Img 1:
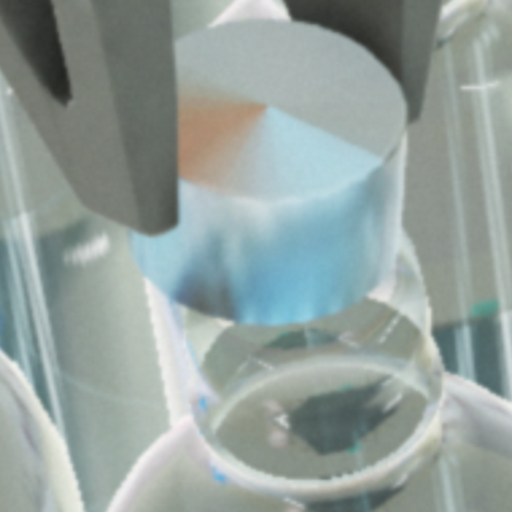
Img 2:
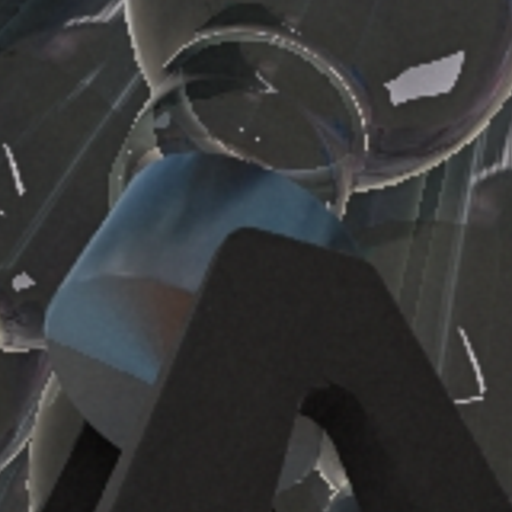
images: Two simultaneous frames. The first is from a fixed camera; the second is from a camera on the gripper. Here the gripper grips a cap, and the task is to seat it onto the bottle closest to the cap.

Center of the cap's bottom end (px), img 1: (263, 231)
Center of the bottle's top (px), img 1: (298, 277)
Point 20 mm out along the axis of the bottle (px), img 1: (276, 138)
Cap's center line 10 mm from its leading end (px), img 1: (266, 157)
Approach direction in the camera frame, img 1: [0.13, 0.68, 0.72]
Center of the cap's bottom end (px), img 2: (242, 260)
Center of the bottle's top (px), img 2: (214, 218)
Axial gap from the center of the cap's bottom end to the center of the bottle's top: 4 mm
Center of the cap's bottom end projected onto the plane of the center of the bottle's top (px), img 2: (252, 236)
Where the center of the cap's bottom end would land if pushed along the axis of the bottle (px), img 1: (267, 258)
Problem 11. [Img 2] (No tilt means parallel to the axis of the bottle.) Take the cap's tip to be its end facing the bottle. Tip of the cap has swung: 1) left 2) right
2
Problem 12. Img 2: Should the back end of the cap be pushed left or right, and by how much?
Right, 3.4°
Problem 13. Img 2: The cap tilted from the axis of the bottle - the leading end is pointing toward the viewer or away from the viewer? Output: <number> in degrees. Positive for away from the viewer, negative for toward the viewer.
-8.3
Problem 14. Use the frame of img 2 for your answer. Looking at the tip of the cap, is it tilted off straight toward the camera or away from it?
Toward
